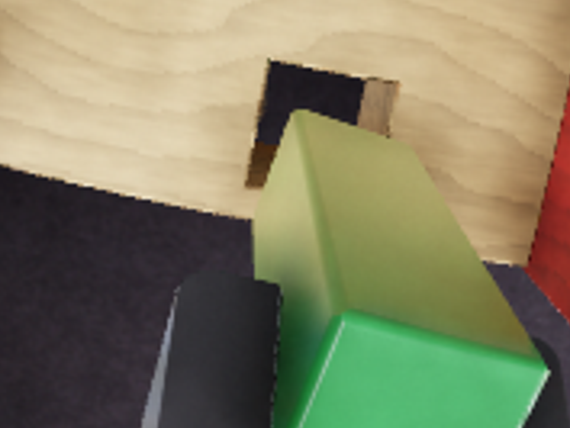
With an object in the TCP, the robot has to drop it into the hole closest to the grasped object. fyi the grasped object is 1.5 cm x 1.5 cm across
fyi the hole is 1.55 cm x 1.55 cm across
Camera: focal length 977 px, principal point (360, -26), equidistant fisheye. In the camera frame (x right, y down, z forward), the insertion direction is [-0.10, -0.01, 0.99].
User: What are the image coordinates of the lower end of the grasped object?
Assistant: (333, 184)
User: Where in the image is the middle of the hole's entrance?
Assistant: (321, 135)
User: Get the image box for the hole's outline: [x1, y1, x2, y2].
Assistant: [244, 58, 398, 209]
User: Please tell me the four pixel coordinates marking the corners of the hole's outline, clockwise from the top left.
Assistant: (270, 58), (398, 84), (371, 209), (244, 185)
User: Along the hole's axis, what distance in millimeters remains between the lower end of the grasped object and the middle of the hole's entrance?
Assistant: Unclear when looking along the axis: roughly 0 to 8 mm. A side view would settle it.
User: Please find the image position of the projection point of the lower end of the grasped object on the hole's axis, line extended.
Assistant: (324, 143)
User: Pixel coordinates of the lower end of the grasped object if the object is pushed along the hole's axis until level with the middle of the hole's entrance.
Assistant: (330, 174)
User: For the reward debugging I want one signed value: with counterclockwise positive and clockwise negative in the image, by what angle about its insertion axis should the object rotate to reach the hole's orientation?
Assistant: 8.0°
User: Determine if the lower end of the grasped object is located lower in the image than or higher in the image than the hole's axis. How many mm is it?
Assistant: 4.8 mm lower
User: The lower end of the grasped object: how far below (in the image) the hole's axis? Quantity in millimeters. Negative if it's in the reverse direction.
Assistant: 4.8
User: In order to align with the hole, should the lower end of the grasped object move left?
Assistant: yes
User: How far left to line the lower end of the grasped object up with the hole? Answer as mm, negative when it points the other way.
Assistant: 1.0
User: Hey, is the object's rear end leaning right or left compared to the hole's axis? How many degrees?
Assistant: 0.9 degrees right
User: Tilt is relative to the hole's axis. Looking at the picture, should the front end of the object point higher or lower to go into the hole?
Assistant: lower
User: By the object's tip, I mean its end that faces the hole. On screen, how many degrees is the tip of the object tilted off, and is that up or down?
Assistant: 4.8°, up
